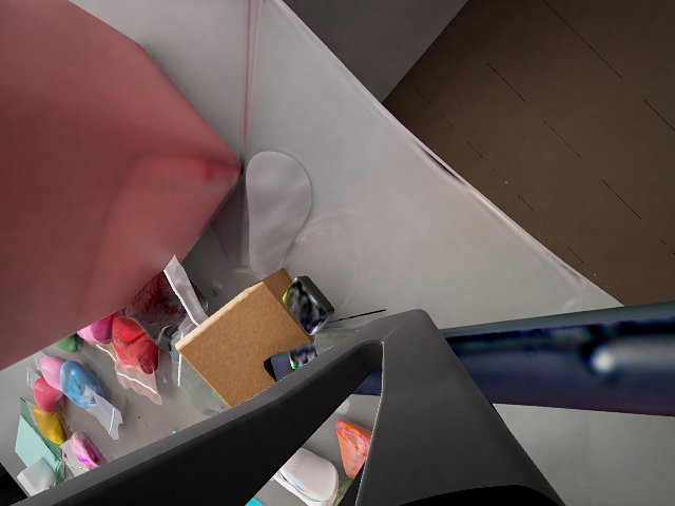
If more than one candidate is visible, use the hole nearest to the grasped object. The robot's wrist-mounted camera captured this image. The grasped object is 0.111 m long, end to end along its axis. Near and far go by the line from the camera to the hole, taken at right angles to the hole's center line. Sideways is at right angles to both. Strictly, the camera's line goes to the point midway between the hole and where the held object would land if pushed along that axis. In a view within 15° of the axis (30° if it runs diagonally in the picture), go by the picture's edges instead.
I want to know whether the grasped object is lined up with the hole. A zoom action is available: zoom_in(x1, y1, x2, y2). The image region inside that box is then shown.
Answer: zoom_in(230, 300, 340, 410)
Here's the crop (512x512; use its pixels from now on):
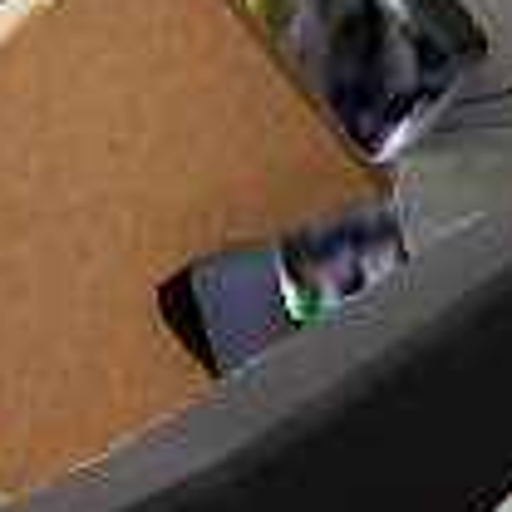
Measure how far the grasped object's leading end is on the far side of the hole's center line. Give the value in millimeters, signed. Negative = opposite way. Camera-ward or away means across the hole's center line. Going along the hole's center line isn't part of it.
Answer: -0.5
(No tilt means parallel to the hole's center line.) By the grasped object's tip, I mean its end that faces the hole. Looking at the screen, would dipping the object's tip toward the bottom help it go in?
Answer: No
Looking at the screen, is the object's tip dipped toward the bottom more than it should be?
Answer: Yes
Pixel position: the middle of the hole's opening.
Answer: [228, 332]
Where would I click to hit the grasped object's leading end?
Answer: [231, 327]
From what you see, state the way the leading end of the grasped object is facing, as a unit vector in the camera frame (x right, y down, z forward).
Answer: [-0.66, 0.31, 0.68]
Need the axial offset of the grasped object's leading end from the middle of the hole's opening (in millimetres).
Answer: 1.5 mm
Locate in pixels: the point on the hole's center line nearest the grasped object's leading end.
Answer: [234, 334]
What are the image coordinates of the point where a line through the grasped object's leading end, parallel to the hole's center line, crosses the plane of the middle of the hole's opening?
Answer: [225, 324]
